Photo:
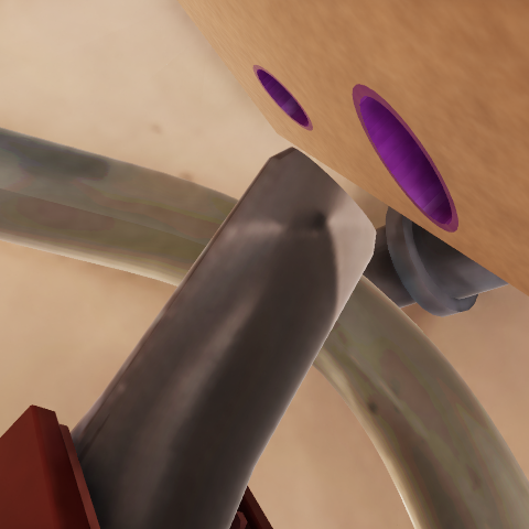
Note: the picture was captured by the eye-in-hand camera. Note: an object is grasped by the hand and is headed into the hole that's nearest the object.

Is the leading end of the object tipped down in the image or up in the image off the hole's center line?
up
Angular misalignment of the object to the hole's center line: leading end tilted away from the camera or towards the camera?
away
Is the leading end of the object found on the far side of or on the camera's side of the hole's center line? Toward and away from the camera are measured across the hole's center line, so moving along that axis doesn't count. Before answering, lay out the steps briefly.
Leading end at x=336, y=194, hole at x=407, y=166
Gap along the axis ≈ 16.2 mm
Pushed straight in, it lands at x=406, y=126
Its miss has a component of 27.1 px towards the camera
Scale that way ≈ 1.75 px/mm
Offset = 27.1 / 1.75 = 15.5 mm
Answer: camera's side
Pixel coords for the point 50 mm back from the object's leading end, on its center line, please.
x=168, y=457
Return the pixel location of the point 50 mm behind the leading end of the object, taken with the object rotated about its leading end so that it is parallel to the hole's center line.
x=120, y=406
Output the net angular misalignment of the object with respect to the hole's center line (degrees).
14°
